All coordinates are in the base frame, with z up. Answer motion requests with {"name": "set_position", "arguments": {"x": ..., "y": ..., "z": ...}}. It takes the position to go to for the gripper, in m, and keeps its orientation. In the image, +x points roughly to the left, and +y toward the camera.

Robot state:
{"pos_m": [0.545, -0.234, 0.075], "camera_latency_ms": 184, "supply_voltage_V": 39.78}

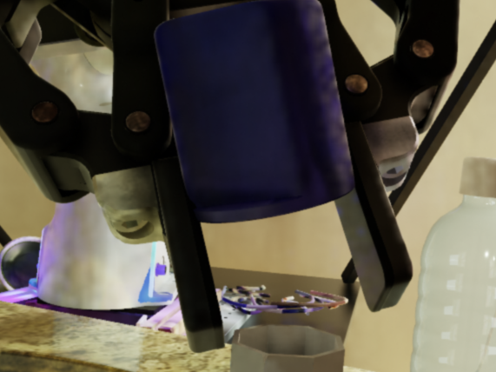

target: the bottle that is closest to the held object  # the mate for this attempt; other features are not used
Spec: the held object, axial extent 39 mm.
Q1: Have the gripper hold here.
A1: {"name": "set_position", "arguments": {"x": 0.545, "y": -0.234, "z": 0.075}}
